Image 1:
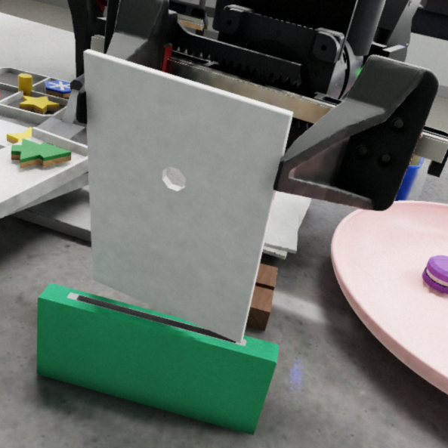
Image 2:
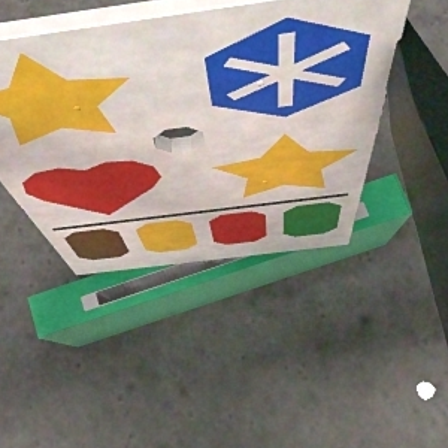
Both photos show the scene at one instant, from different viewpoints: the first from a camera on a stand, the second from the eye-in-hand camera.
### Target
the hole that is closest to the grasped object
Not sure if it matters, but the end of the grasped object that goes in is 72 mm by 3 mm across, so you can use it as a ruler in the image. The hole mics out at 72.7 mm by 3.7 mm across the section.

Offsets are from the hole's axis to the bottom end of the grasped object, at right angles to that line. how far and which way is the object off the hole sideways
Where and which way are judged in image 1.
3.2 mm right
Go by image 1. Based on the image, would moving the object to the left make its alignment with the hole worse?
No
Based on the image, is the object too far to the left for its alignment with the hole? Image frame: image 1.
No
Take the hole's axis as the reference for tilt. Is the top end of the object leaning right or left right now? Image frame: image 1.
Left
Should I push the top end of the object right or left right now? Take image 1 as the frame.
Right
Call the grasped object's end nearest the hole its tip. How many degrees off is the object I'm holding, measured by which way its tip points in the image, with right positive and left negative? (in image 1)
3°
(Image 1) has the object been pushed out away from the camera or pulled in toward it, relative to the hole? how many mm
pulled in toward the camera, 1.0 mm
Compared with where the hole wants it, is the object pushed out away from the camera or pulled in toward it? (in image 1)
Pulled in
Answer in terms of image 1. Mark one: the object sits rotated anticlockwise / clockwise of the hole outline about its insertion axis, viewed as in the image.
clockwise
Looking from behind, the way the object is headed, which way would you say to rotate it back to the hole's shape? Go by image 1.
Counterclockwise.
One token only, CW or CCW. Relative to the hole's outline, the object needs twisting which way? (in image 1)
CCW
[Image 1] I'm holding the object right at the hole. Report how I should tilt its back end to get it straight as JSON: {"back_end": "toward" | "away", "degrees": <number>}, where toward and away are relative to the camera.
{"back_end": "away", "degrees": 8}
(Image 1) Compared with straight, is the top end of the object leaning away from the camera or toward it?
Toward
